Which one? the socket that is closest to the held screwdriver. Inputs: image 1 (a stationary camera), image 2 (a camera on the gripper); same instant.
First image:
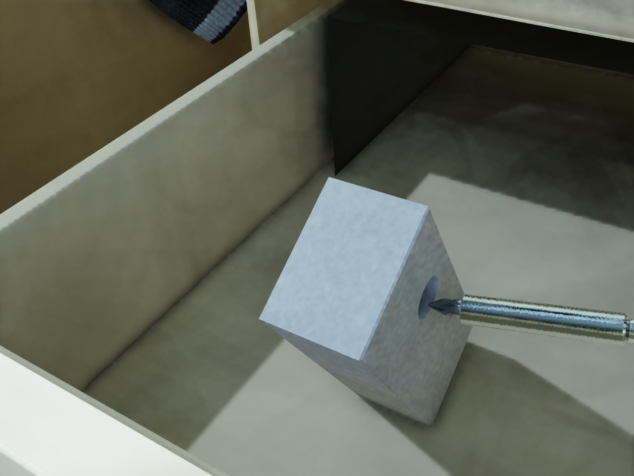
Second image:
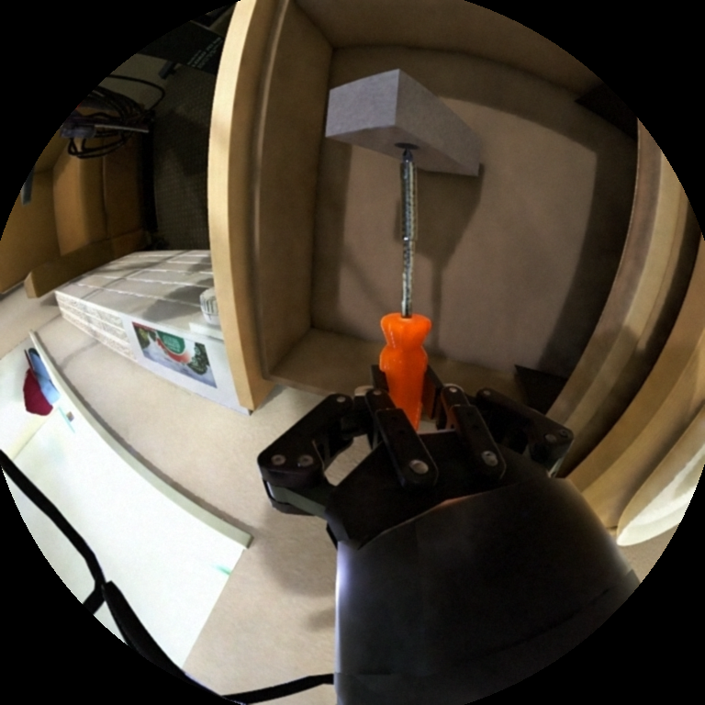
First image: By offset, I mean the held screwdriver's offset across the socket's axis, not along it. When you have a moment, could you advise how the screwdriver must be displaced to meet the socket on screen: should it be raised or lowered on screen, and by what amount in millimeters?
Raised, 2.1 mm
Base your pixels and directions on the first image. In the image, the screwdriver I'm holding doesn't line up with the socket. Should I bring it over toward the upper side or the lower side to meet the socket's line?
upper
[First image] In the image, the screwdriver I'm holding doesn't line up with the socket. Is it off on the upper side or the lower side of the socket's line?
lower
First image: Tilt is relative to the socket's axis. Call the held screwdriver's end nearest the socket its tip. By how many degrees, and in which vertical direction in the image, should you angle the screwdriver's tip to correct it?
12° up
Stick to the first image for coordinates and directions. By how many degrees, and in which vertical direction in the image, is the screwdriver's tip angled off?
12° down
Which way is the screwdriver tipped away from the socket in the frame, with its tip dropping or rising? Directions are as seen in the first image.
dropping
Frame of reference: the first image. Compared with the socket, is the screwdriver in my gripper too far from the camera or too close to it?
It's too far from the camera.
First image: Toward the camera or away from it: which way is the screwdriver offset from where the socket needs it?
Away
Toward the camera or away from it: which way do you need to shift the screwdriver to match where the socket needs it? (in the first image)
Toward
